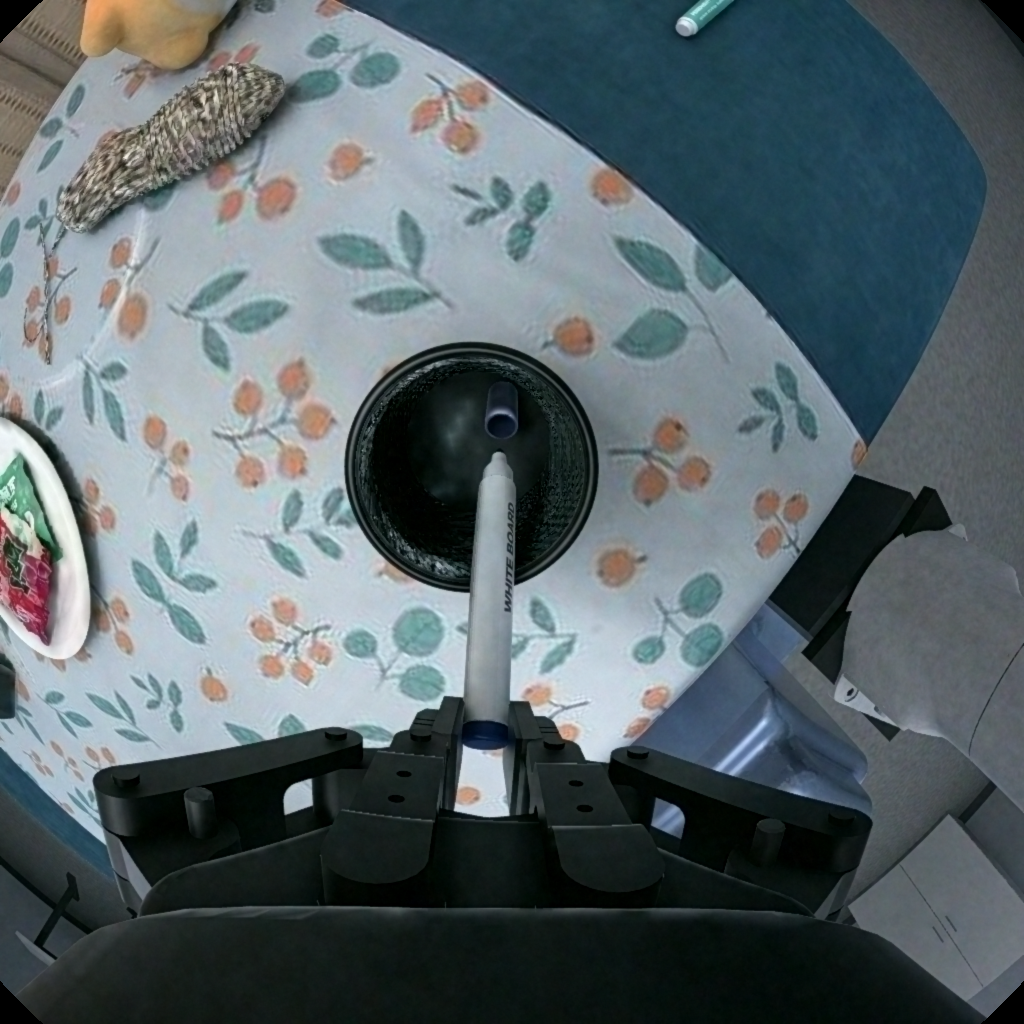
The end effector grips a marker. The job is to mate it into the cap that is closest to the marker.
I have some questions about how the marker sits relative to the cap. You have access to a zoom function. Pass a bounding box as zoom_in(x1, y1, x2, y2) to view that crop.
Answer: zoom_in(460, 380, 570, 490)
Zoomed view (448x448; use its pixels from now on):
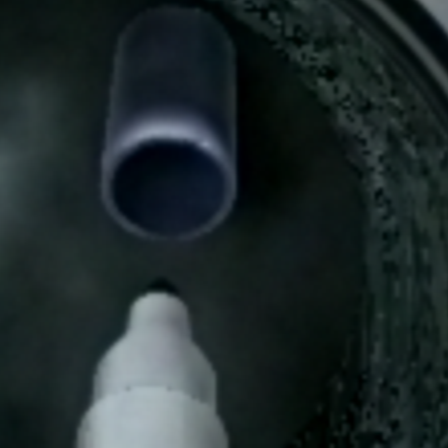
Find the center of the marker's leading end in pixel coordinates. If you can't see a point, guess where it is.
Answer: [161, 282]
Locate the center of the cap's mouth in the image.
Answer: [168, 189]
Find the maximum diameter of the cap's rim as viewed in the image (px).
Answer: 115 px
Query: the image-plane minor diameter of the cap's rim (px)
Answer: 91 px
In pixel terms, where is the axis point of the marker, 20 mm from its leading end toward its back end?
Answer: [154, 401]
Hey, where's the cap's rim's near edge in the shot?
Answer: [170, 142]
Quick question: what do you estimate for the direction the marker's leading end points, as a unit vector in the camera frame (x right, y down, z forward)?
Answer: [0.02, -0.72, 0.69]
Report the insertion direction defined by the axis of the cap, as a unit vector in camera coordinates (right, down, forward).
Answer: [0.01, -0.73, 0.69]
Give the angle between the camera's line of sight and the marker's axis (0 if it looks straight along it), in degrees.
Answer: 39°
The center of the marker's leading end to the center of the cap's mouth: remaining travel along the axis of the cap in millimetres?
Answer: 15.2 mm
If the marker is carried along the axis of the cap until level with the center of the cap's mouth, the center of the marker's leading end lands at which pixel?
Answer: [165, 201]
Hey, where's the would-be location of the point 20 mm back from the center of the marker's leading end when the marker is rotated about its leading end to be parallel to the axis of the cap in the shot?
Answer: [155, 402]
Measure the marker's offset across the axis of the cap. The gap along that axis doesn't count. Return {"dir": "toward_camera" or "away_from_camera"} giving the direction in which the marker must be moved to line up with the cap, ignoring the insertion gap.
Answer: {"dir": "toward_camera"}
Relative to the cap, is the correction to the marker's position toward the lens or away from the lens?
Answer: Toward the lens
